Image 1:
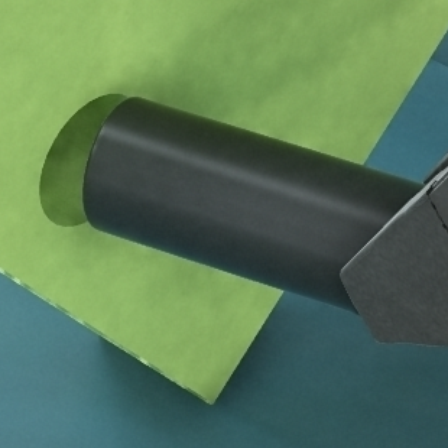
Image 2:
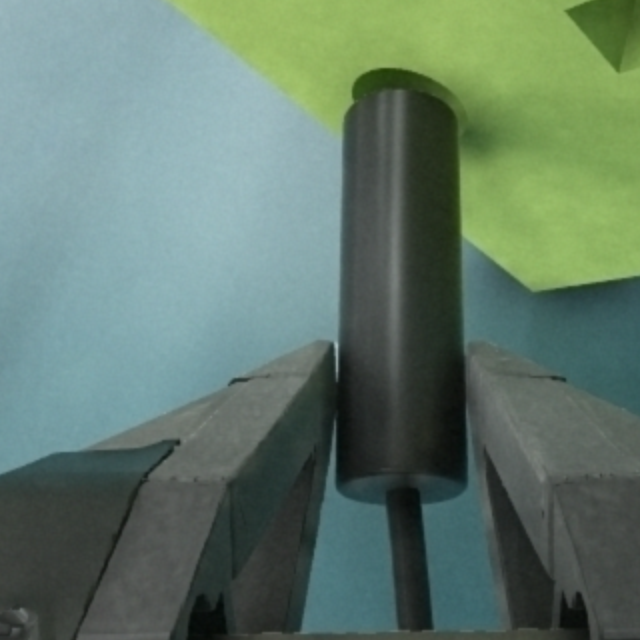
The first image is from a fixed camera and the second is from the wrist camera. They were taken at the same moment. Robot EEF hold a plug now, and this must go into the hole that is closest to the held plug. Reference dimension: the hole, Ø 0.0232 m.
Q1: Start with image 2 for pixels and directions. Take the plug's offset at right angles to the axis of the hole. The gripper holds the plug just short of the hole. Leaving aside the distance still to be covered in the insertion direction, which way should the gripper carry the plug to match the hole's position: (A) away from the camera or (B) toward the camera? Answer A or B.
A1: A
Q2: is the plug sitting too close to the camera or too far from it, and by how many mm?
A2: too close to the camera, 2.3 mm
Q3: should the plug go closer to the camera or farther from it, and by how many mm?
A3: farther from the camera, 2.3 mm
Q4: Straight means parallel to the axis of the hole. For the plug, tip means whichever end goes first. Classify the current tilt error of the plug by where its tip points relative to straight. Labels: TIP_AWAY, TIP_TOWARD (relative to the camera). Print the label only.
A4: TIP_AWAY
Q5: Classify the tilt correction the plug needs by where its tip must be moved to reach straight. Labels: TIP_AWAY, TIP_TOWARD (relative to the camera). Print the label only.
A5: TIP_TOWARD
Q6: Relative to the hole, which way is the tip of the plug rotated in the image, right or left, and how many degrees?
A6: Left, 15 degrees
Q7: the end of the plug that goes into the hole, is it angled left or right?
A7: left
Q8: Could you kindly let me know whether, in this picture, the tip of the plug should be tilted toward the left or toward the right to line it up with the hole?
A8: The tip should be tilted toward the right.
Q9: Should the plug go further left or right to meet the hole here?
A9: right
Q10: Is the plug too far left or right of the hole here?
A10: left
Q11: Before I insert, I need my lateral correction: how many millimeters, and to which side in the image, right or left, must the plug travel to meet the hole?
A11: 0.7 mm, right
